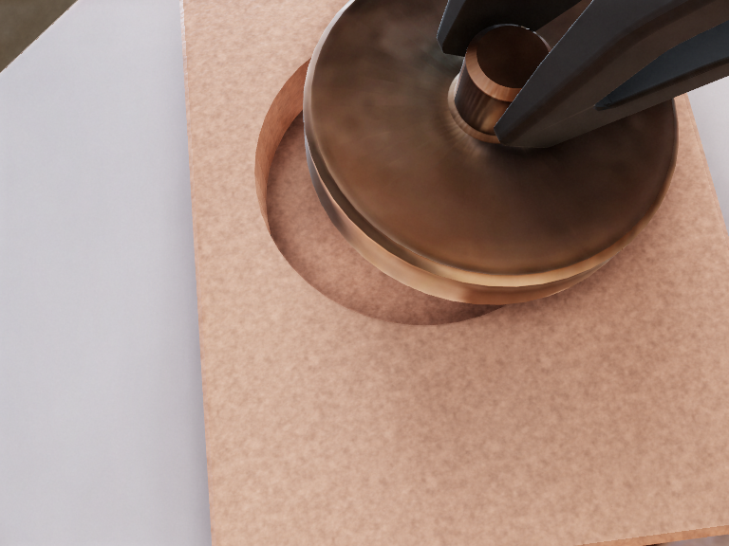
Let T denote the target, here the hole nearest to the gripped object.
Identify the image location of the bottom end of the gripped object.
(478, 140)
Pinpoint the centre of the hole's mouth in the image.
(420, 163)
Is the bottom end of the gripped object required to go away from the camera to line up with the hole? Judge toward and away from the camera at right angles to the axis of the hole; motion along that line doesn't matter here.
No
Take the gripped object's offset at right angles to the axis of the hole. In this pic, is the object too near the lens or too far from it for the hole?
Too far
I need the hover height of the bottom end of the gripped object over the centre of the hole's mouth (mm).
8 mm
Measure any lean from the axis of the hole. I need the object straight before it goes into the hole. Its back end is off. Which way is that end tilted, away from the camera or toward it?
Away from the camera.
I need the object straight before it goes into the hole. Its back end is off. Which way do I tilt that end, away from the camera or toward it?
Toward the camera.
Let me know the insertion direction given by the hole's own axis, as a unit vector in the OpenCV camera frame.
[0.01, 0.28, 0.96]
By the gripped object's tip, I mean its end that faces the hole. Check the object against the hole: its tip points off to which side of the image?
Left
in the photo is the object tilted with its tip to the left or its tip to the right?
left
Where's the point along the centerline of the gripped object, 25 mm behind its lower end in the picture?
(509, 65)
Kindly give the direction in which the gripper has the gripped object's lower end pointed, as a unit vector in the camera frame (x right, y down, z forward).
[-0.05, 0.31, 0.95]
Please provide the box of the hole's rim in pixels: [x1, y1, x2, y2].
[255, 21, 587, 325]
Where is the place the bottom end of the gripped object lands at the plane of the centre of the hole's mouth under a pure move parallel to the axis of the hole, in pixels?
(472, 157)
